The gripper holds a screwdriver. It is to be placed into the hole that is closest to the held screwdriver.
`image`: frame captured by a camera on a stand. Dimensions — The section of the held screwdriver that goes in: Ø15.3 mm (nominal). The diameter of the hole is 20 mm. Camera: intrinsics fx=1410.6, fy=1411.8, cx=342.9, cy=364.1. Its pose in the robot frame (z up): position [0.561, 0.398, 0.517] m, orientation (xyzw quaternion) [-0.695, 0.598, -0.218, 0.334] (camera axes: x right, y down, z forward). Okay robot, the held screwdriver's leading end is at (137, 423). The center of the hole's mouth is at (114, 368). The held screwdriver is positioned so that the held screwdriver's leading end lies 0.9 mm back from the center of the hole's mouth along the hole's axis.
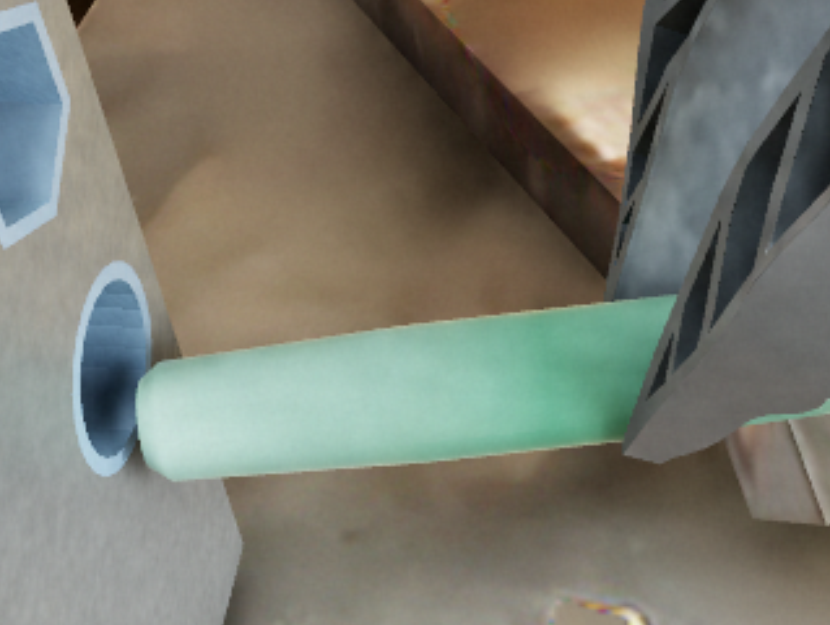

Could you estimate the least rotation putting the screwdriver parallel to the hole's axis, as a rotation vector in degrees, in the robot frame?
[1, 0, -13]
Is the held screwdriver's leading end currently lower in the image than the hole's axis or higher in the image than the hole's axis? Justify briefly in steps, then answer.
Leading end at (137, 423), hole at (114, 368)
Gap along the axis ≈ 0.9 mm
Pushed straight in, it lands at (130, 423)
Its miss has a component of 53.5 px toward the bottom of the picture
Scale that way ≈ 8.75 px/mm
Offset = 53.5 / 8.75 = 6.1 mm
Answer: Lower
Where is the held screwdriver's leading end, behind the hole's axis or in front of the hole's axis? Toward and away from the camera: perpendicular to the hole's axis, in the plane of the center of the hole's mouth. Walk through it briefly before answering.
Leading end at (137, 423), hole at (114, 368)
Gap along the axis ≈ 0.9 mm
Pushed straight in, it lands at (130, 423)
Its miss has a component of 19.7 px away from the viewer
Scale that way ≈ 3.09 px/mm
Offset = 19.7 / 3.09 = 6.4 mm
Answer: Behind
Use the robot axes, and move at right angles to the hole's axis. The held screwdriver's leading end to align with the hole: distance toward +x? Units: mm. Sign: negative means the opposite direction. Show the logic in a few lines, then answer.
Move toward the bottom of the picture ≈ -6.1 mm, along [-0.72, 0.00, -0.69]
Move away from the viewer ≈ -6.4 mm, along [0.69, 0.00, -0.72]
x: -6.1 × -0.72 + -6.4 × 0.69 = 0.0 mm
Answer: 0.0
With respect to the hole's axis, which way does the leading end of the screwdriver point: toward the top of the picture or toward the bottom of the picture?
Down
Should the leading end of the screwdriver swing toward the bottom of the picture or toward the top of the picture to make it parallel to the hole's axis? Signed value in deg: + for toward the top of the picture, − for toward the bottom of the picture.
10
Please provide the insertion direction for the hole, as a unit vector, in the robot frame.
[0.00, 1.00, 0.00]
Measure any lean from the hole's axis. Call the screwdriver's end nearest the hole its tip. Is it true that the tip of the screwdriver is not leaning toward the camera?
No
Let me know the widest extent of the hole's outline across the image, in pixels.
180 px
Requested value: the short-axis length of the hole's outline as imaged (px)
65 px
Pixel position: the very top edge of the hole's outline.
(121, 279)
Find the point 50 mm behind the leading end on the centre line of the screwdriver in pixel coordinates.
(567, 380)
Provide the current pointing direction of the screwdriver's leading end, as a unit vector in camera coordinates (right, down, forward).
[-0.99, 0.10, 0.05]
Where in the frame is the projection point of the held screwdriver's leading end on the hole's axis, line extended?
(122, 369)
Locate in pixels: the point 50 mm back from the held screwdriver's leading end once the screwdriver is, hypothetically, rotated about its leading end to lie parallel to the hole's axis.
(571, 456)
